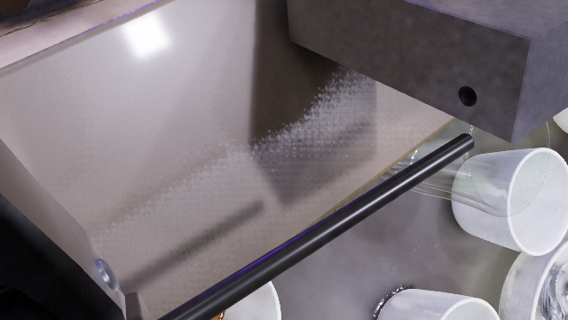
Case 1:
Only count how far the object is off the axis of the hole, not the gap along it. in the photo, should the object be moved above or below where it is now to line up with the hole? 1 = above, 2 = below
1

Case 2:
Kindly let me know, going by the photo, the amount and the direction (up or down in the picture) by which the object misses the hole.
Down, 9.7 mm

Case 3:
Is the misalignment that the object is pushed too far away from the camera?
No

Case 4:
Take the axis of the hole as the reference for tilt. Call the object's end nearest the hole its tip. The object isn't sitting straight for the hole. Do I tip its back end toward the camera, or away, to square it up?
Toward

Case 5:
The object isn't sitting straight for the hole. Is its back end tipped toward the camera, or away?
Away

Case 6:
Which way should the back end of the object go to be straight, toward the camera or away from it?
Toward the camera, by 8°.
